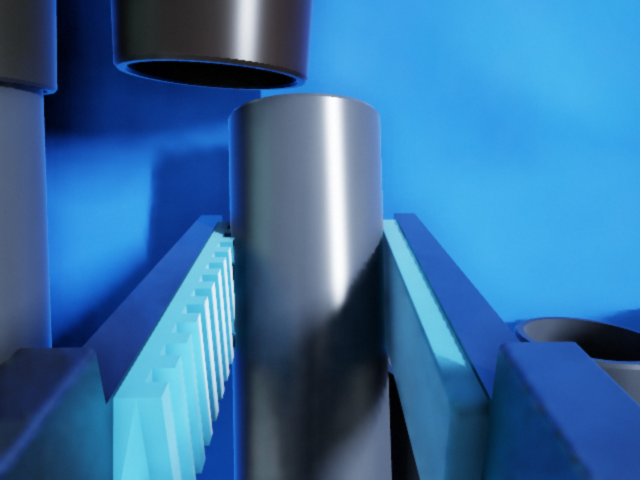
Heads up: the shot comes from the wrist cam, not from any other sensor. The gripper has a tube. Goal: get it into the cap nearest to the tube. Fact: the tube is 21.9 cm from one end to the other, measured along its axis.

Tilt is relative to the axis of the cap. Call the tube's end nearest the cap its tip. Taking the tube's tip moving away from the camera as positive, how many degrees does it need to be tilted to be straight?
-12°

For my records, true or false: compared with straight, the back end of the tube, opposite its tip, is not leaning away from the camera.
True

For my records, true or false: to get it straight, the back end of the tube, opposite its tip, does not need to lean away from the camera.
False

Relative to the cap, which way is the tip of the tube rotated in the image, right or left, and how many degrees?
Left, 3 degrees

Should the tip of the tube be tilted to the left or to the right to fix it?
The tip should be tilted to the right.

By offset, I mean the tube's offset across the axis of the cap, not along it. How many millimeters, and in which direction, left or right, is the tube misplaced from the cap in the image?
15 mm, right

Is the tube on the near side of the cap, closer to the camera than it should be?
No

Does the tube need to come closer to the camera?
Yes.

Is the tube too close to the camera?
No.
